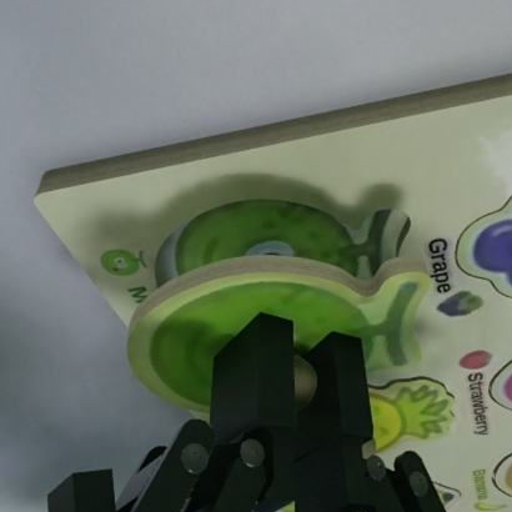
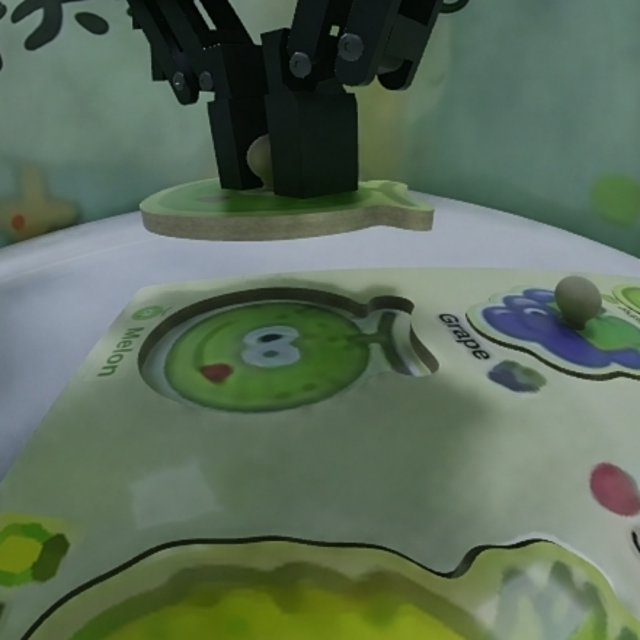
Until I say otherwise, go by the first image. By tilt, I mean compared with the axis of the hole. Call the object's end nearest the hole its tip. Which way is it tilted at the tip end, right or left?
left
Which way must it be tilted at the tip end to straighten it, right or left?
right
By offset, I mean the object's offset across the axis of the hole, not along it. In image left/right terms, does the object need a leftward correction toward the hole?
No
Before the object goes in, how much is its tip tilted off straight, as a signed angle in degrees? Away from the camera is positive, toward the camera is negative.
-4°
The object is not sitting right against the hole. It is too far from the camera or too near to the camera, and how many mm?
Too near to the camera, by 12.4 mm.
